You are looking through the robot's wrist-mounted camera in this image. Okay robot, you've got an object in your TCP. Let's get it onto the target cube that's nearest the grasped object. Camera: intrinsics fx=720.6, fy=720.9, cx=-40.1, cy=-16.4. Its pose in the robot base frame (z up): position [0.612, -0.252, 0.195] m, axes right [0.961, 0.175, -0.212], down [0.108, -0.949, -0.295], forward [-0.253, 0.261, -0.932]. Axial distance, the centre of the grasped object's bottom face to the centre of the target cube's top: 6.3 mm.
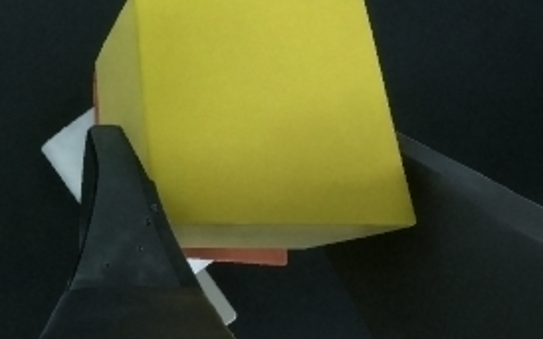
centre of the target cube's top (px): (185, 161)
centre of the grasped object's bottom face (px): (194, 149)
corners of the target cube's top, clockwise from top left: (93, 68), (276, 72), (290, 267), (92, 252)
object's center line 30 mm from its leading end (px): (252, 105)
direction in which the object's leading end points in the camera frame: [0.02, 0.42, 0.91]
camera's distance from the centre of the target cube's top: 14.8 cm
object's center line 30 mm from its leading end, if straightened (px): (213, 132)
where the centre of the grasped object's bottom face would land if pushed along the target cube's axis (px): (191, 152)

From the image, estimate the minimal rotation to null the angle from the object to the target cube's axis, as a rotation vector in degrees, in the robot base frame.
[9, -10, 0]

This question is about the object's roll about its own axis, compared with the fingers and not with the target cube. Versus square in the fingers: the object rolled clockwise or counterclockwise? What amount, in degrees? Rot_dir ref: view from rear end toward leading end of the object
0 degrees

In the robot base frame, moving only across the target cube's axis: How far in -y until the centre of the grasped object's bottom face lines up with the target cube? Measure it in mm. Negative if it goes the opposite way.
2.0

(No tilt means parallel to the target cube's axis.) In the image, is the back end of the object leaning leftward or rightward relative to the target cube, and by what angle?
Rightward, 11°

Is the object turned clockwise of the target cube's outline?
No.

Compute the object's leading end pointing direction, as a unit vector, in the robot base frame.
[-0.17, -0.16, -0.97]

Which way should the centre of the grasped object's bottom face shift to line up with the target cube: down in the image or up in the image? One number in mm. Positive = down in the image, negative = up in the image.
1.8

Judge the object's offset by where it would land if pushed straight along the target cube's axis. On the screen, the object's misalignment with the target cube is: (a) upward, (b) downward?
(a) upward

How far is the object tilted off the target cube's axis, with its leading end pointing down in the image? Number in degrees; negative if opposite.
7
